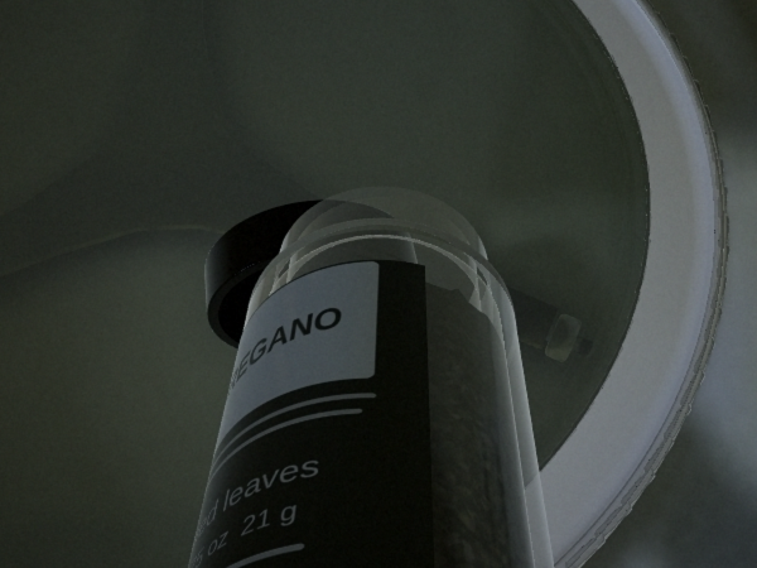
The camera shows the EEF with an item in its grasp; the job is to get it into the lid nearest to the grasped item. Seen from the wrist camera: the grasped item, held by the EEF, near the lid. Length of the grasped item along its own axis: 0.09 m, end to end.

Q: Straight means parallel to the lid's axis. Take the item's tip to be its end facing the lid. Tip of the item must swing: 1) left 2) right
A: 1
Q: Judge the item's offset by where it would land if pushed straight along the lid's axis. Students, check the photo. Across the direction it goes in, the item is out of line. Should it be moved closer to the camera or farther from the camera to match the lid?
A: Farther
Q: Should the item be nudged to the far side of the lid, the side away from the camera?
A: Yes
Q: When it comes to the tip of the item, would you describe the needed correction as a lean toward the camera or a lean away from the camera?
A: Toward
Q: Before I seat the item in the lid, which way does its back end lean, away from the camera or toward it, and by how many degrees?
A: Toward the camera, by 21 degrees.
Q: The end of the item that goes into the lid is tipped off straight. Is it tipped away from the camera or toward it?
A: away
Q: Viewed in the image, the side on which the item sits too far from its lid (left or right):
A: Right
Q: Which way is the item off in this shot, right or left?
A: It's off to the right.
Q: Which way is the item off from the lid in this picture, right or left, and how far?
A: Right, 13.4 mm
